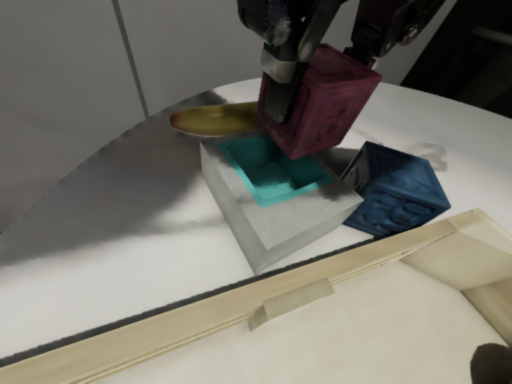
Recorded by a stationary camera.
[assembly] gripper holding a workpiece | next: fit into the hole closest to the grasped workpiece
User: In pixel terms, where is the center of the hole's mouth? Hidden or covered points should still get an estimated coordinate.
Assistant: [275, 161]
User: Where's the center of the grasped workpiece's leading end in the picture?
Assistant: [296, 132]
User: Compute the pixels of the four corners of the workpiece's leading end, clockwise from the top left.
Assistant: [254, 120], [301, 110], [340, 145], [290, 162]
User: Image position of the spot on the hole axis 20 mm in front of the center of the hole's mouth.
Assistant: [282, 139]
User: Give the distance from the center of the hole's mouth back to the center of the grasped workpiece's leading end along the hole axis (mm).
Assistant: 9.7 mm
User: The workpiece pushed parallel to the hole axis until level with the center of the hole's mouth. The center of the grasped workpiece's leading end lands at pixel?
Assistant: [293, 142]
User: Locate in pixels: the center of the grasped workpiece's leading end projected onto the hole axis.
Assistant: [279, 151]
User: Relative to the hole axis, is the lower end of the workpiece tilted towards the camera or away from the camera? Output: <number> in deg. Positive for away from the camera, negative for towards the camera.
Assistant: +4
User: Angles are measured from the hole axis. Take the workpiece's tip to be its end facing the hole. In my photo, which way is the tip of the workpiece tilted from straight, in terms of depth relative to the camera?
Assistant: Away from the camera
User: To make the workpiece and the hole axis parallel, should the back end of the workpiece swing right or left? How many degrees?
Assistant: left, 1°
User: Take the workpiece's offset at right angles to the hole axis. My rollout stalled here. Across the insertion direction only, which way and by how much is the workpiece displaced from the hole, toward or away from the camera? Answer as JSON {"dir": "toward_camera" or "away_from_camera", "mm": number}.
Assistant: {"dir": "away_from_camera", "mm": 32.8}
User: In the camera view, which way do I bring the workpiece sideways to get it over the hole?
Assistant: To the left
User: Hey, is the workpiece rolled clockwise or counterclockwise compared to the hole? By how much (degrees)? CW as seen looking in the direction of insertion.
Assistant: counterclockwise, 1°
